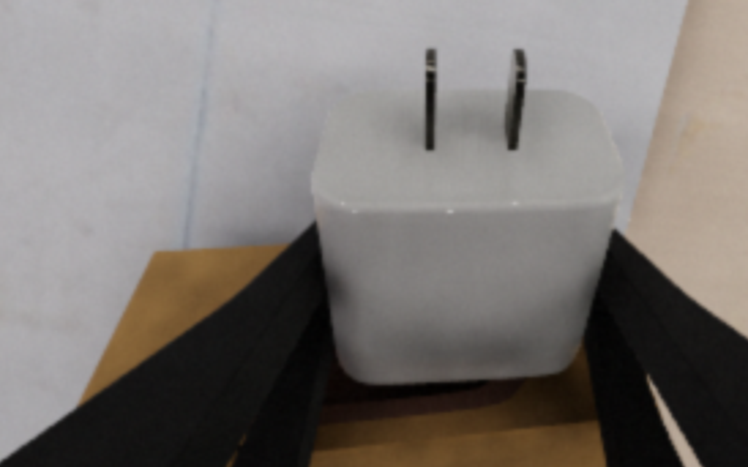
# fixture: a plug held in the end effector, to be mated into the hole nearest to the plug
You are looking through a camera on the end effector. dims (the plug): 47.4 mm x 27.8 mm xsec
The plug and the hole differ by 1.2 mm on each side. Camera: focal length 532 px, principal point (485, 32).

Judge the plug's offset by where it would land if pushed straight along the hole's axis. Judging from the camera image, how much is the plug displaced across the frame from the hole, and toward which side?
16.1 mm toward the right

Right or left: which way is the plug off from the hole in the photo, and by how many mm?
Right, 16.1 mm

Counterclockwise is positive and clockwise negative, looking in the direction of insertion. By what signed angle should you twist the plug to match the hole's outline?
+2°

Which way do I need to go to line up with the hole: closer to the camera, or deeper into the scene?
Deeper into the scene.

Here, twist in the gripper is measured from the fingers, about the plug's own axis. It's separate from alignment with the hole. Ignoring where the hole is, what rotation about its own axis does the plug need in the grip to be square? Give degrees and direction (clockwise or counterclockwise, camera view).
3° clockwise

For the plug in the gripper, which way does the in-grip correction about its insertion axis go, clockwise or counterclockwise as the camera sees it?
clockwise

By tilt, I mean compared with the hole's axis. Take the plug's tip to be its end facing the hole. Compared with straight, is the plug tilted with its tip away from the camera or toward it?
It's tilted with its tip away from the camera.

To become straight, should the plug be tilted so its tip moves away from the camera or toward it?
It should be tilted so its tip moves toward the camera.
